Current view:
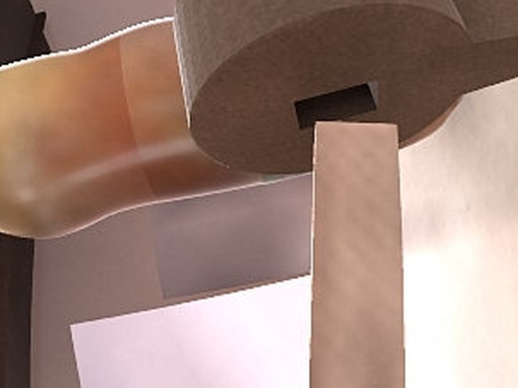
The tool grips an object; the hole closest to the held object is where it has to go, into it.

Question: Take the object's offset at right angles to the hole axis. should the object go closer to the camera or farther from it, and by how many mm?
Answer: farther from the camera, 10.8 mm

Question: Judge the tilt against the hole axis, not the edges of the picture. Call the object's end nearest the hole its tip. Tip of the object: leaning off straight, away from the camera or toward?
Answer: Away

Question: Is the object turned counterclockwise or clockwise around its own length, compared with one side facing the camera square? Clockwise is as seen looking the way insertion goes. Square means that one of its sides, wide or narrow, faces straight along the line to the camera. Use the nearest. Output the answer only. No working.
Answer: clockwise

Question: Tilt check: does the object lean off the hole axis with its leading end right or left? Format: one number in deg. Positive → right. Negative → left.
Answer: +14.9

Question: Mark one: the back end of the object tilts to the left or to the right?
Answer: left

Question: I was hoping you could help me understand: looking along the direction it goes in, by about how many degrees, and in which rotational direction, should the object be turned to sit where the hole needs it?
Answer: 6.8° counterclockwise
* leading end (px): (354, 135)
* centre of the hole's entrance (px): (337, 105)
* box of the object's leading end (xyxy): [314, 121, 397, 148]
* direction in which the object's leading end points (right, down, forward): [0.03, -0.87, 0.48]

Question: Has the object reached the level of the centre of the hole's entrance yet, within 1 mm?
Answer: no
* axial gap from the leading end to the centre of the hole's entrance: 1.52 cm
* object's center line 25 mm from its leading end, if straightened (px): (384, 230)
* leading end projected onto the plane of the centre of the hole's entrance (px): (337, 84)
